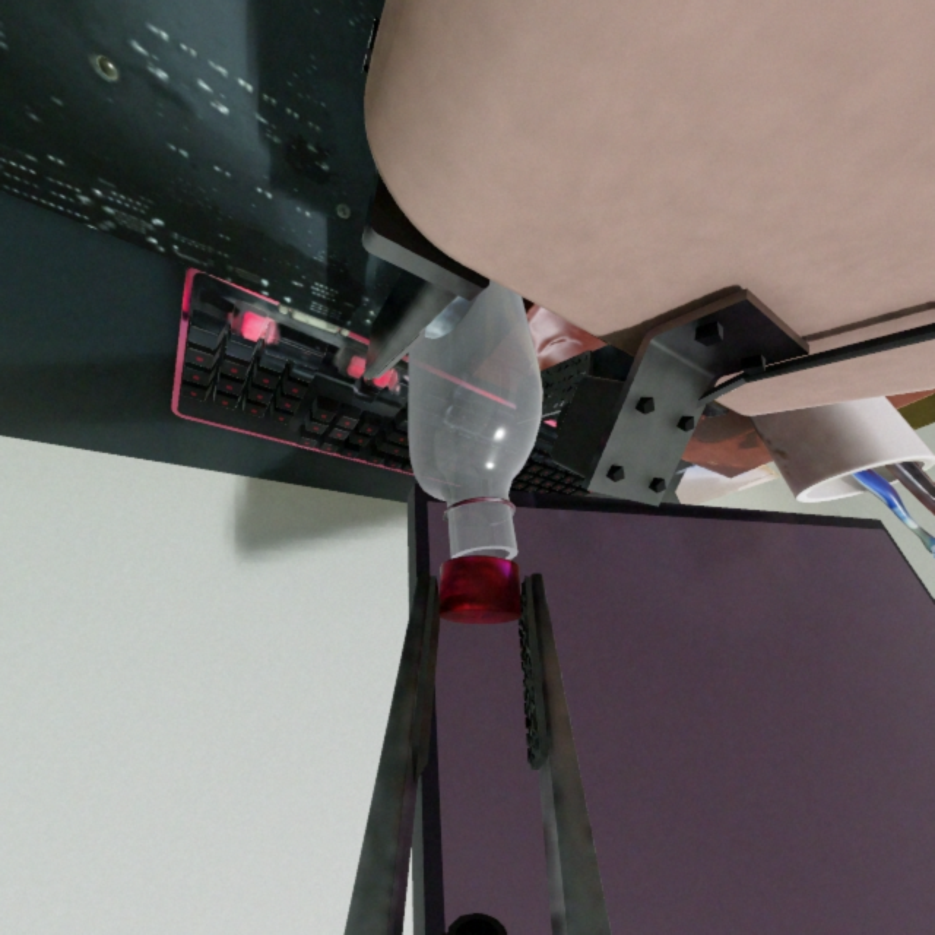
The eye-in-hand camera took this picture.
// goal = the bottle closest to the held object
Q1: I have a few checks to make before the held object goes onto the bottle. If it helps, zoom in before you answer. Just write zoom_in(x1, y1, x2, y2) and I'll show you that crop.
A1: zoom_in(410, 520, 560, 670)
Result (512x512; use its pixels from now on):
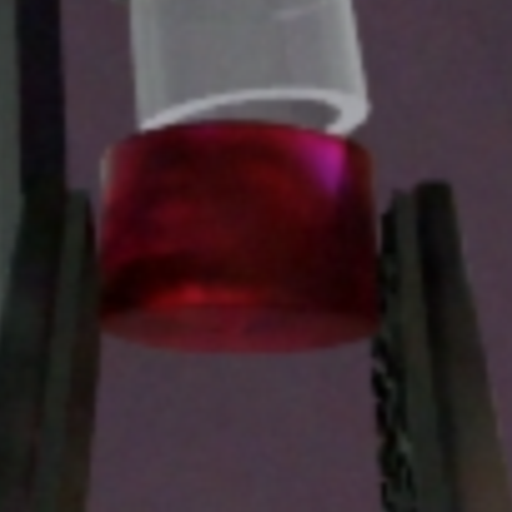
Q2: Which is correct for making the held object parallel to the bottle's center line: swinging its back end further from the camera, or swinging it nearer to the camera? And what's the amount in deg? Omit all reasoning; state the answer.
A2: 2° further
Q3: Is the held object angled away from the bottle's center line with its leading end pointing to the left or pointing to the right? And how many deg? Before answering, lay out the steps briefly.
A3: Leading end at (236, 163)
10 mm back along its center line: (236, 255)
If it were straight, that would be at (246, 255)
The difference has a component of 9.9 px to the left
At about 9.35 px/mm, that's 9.9 / 9.35 = 1.1 mm
Its back end leans asin(1.1 / 10) = 6° that way, so its leading end points to the right
Answer: 6° right
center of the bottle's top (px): (253, 124)
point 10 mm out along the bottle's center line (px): (265, 218)
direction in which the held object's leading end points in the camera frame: [0.01, -0.85, 0.52]
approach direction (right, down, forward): [-0.09, -0.87, 0.49]
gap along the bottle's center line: 2.6 mm
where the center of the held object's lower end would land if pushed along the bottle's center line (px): (234, 139)
